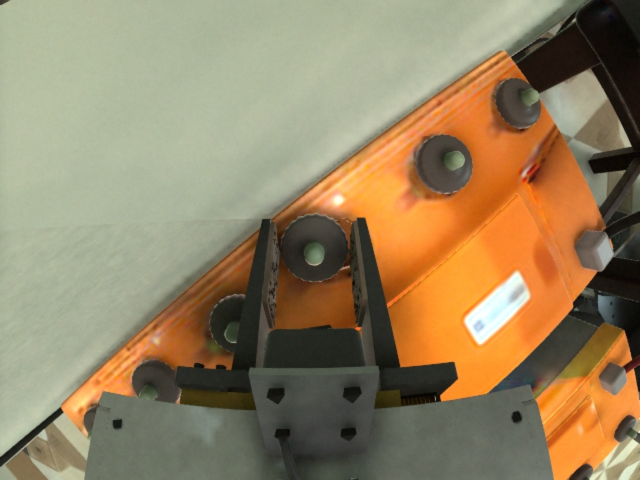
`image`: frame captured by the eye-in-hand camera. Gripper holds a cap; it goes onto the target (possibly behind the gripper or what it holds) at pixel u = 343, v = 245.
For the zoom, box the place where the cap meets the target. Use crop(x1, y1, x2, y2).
crop(220, 150, 420, 350)
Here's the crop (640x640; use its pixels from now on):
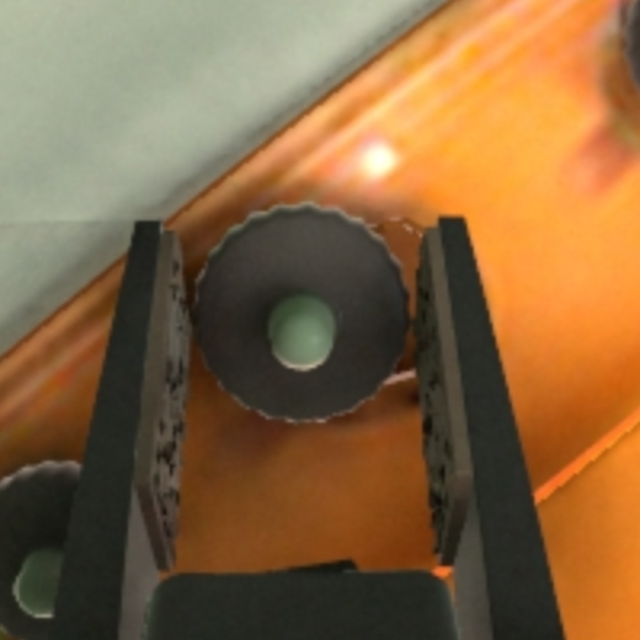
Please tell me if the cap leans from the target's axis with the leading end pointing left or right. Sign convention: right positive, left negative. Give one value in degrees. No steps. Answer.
1
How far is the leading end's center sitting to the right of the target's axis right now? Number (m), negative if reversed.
-0.016
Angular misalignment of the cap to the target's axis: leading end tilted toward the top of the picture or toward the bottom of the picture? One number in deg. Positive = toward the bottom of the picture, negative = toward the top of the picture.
-7
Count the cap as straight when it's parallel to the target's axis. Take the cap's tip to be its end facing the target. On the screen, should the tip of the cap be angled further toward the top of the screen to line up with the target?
No
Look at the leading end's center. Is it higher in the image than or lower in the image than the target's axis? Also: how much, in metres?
0.000 m
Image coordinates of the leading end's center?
[301, 307]
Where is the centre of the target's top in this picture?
[395, 305]
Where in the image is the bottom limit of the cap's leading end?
[302, 410]
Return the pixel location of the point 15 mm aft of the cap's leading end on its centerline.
[301, 328]
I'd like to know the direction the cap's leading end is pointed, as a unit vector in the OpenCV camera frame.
[-0.02, -0.19, 0.98]
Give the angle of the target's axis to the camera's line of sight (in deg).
8
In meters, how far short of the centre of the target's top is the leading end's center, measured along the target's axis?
Unclear when looking along the axis: about 0.000 to 0.013 m. A side view would settle it.
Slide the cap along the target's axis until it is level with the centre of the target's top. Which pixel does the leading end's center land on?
[301, 305]
